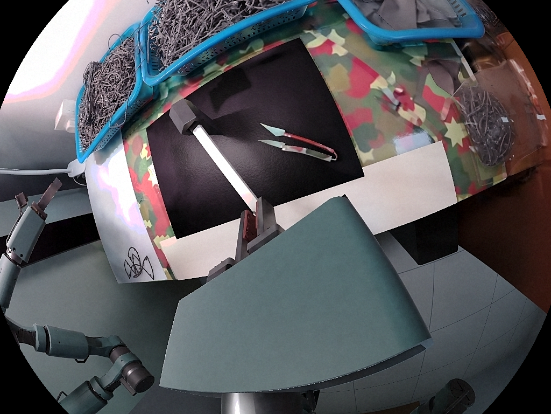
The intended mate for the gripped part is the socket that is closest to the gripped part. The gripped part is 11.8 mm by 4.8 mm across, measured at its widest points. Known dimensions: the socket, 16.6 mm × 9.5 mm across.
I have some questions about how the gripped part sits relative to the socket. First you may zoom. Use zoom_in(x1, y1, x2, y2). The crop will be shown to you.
zoom_in(160, 80, 260, 180)
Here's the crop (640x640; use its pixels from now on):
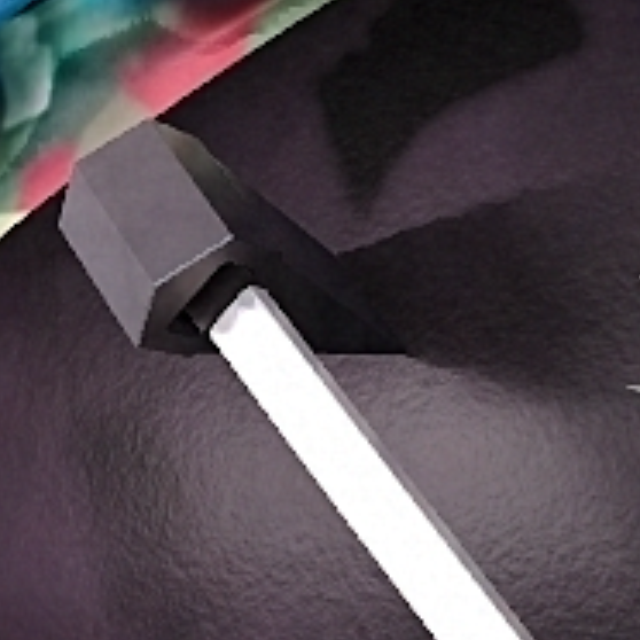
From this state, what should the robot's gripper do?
Tilt the gripped part's tail end 3 degrees toward the viewer, pivoting on its leading end. Twist it 3 degrees clockwise, as seen from its tail end. Shift the gripped part 0.003 m to the left and 0.002 m toward the viewer. Then guide it straight in.
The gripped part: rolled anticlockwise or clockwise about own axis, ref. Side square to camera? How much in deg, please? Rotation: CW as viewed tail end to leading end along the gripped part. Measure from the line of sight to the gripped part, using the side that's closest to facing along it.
Anticlockwise, 25 degrees
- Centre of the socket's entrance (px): (210, 300)
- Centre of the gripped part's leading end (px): (234, 308)
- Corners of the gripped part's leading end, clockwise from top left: (247, 282), (264, 284), (222, 334), (205, 332)
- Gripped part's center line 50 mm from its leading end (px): (398, 526)
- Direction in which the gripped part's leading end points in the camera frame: [-0.62, -0.79, -0.04]
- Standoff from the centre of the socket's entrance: 0.003 m
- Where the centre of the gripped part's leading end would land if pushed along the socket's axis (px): (225, 296)
